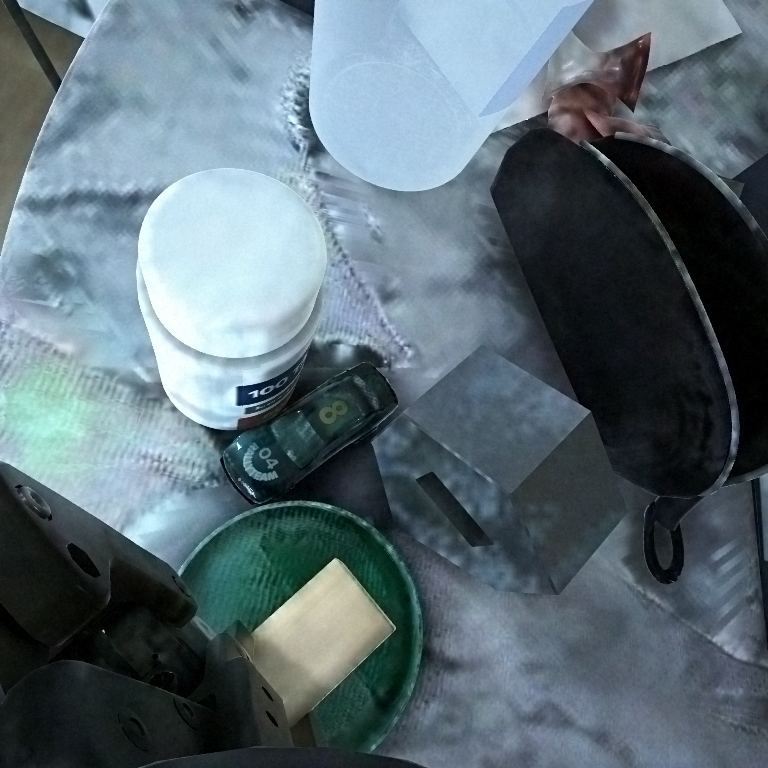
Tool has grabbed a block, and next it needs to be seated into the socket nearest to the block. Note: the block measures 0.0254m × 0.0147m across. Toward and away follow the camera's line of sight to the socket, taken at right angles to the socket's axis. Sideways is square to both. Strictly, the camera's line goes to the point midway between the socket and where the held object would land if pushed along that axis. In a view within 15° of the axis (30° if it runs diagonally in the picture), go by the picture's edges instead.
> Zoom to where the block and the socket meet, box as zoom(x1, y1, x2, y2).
zoom(220, 430, 540, 750)
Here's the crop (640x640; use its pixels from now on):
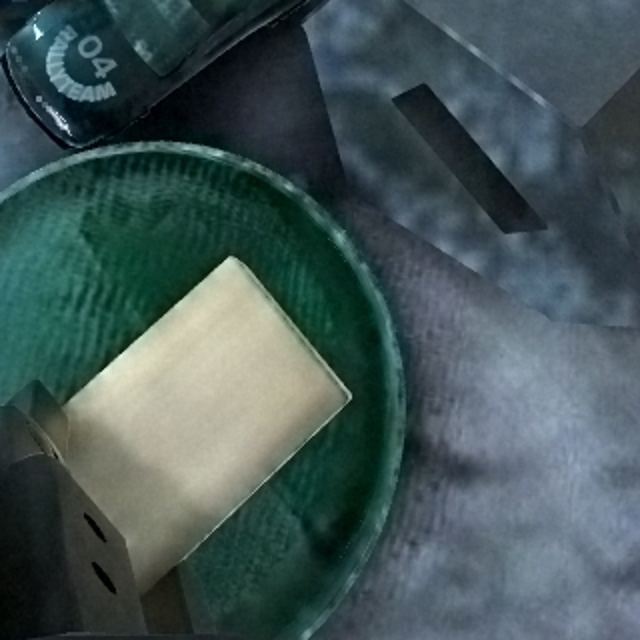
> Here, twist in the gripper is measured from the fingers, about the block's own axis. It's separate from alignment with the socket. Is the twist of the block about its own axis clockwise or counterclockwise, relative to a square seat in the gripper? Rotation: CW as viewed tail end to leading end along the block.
counterclockwise
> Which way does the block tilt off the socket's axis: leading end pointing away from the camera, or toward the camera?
toward
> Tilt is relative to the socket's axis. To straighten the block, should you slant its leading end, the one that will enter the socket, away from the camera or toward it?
away
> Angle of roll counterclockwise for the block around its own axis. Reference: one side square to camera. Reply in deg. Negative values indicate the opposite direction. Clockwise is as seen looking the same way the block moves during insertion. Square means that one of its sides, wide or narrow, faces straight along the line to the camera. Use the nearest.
4.9
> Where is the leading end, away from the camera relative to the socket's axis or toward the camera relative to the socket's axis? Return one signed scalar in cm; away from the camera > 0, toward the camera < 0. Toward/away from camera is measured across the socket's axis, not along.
1.1
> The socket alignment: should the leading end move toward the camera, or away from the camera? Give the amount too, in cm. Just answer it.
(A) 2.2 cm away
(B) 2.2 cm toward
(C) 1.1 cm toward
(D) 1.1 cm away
C
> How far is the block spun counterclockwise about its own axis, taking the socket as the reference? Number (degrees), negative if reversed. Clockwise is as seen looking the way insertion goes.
15.1
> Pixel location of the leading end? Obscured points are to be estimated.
(293, 326)
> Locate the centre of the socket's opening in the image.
(466, 161)
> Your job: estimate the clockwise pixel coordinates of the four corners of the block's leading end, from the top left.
(231, 253), (244, 262), (354, 396), (349, 398)
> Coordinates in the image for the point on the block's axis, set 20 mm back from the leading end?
(186, 425)
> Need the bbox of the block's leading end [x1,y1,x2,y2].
[231, 253, 354, 398]
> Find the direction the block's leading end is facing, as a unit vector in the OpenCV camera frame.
[0.75, -0.63, 0.20]
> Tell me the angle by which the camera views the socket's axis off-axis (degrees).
70.2
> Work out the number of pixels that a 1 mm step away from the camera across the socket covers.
2.3
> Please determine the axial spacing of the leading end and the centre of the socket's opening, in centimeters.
3.3
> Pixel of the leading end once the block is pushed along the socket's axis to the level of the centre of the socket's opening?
(447, 174)
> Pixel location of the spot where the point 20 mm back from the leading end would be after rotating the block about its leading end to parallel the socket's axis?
(188, 430)
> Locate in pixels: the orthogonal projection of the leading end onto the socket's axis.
(304, 320)
